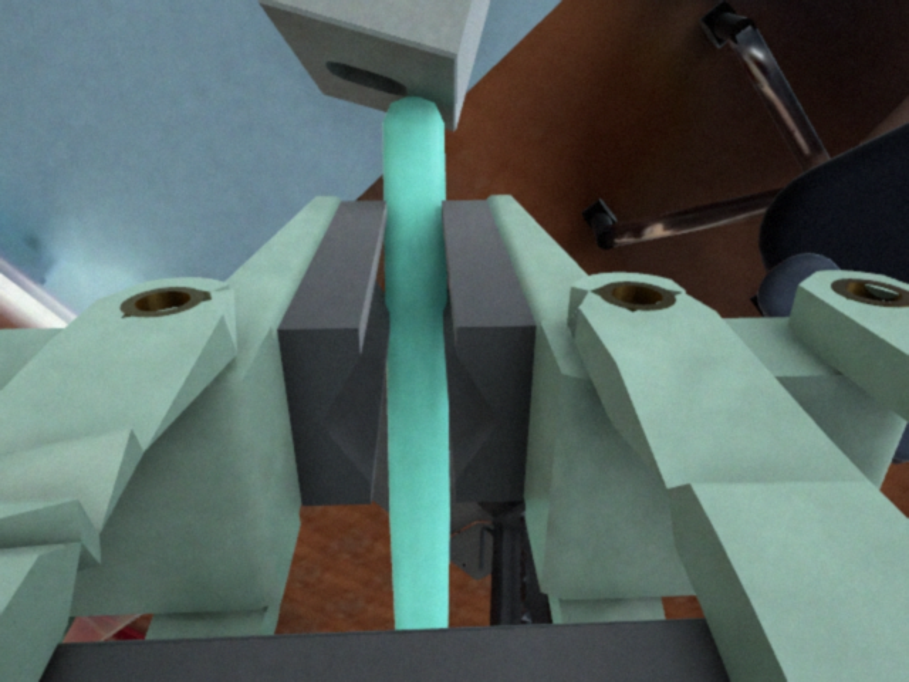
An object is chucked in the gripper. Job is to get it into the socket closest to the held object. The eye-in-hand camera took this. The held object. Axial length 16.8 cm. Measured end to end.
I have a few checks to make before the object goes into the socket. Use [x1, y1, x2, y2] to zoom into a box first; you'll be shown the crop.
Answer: [280, 20, 620, 360]
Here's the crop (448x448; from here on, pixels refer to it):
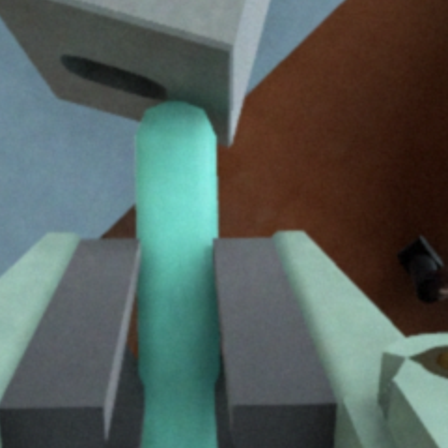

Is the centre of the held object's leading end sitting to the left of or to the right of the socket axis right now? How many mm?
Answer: 8.1 mm right

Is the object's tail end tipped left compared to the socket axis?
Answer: no
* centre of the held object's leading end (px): x=175, y=103
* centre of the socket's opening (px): x=114, y=78
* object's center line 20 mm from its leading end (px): x=177, y=263
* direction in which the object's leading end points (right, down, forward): [0.00, -0.99, -0.14]
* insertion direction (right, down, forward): [0.27, -0.96, -0.10]
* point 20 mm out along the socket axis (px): x=76, y=233

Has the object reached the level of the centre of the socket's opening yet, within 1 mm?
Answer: yes
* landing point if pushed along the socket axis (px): x=176, y=96
